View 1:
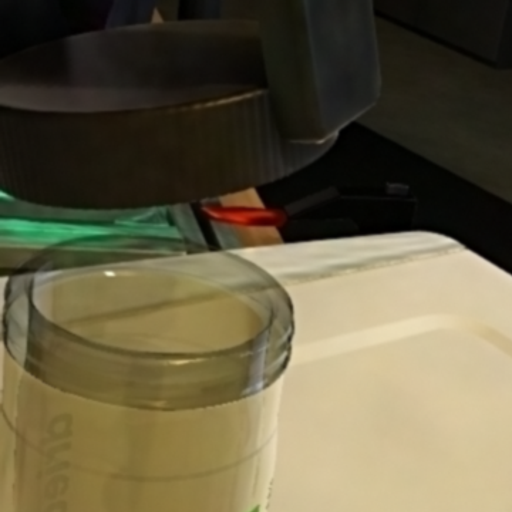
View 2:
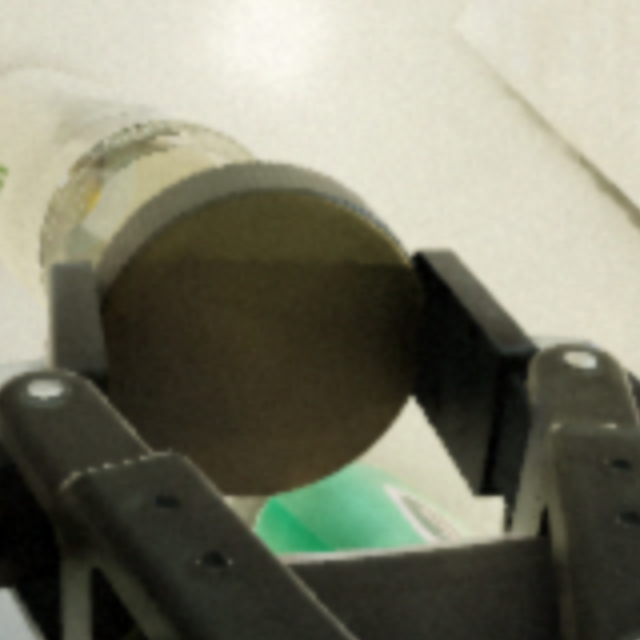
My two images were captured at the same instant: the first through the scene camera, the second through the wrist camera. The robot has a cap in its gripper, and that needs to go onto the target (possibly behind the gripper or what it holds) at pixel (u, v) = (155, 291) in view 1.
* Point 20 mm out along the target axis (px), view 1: (166, 175)
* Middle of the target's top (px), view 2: (177, 257)

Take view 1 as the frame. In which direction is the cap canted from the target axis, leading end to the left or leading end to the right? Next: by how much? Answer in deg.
15° right

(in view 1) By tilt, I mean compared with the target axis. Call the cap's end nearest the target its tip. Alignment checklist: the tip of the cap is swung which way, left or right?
right

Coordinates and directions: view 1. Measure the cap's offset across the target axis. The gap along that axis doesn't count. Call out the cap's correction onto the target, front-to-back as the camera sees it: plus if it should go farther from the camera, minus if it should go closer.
+3.3 mm
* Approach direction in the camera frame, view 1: [-0.20, 0.86, 0.46]
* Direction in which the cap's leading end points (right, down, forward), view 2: [-0.08, -0.33, 0.94]
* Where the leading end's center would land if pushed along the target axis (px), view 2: (185, 273)
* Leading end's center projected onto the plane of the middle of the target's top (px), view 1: (151, 300)
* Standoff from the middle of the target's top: 25.8 mm
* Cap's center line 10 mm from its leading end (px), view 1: (155, 80)
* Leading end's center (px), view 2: (248, 318)
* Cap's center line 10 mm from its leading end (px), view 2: (261, 346)
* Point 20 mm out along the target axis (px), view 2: (225, 289)
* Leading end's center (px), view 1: (166, 146)

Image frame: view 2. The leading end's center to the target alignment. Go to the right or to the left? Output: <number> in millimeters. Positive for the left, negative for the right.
1.4

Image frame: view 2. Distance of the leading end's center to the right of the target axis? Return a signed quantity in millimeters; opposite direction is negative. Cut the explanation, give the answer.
1.4
